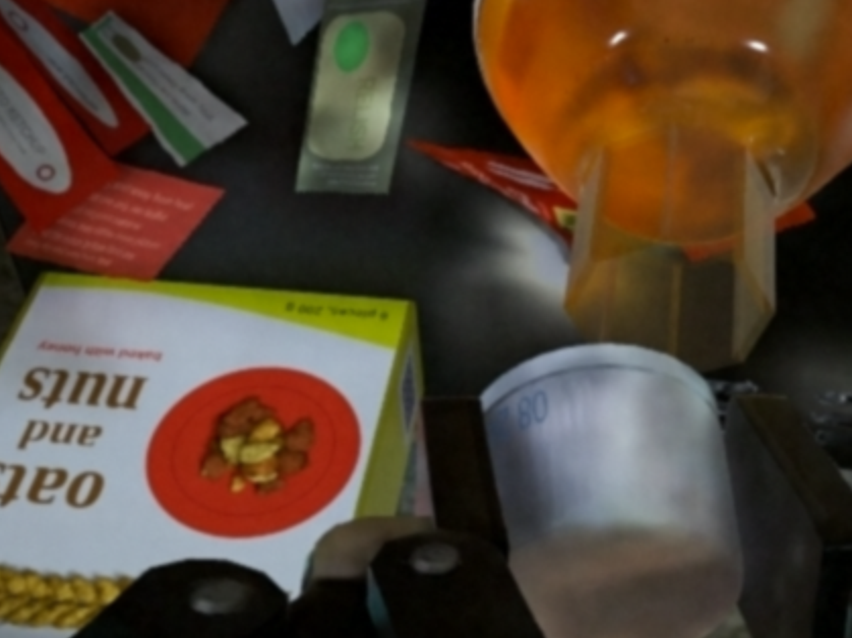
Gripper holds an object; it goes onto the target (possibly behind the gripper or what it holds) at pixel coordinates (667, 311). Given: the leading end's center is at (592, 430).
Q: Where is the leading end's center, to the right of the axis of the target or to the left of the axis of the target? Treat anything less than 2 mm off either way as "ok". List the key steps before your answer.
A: Leading end at (592, 430), target at (667, 311)
Gap along the axis ≈ 12.0 mm
Pushed straight on, it lands at (599, 357)
Its miss has a component of 64.1 px to the left
Scale that way ≈ 8.03 px/mm
Offset = 64.1 / 8.03 = 8.0 mm
Answer: Left
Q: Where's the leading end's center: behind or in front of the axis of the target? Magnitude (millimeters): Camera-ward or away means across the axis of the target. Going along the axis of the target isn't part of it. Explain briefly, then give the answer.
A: Leading end at (592, 430), target at (667, 311)
Gap along the axis ≈ 12.0 mm
Pushed straight on, it lands at (599, 357)
Its miss has a component of 51.1 px away from the viewer
Scale that way ≈ 5.43 px/mm
Offset = 51.1 / 5.43 = 9.4 mm
Answer: 9.4 mm behind
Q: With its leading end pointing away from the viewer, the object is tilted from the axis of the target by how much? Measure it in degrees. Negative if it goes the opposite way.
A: 1
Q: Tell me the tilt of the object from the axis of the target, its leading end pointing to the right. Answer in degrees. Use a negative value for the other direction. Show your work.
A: Leading end at (592, 430)
20 mm back along its center line: (608, 567)
If it were straight, that would be at (578, 569)
The difference has a component of 29.7 px to the right
At about 8.99 px/mm, that's 29.7 / 8.99 = 3.3 mm
Its tail end leans asin(3.3 / 20) = 9° that way, so its leading end points to the left
Answer: -9
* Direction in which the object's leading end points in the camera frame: [-0.03, -0.68, 0.74]
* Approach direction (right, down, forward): [0.14, -0.69, 0.71]
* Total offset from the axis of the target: 12.3 mm
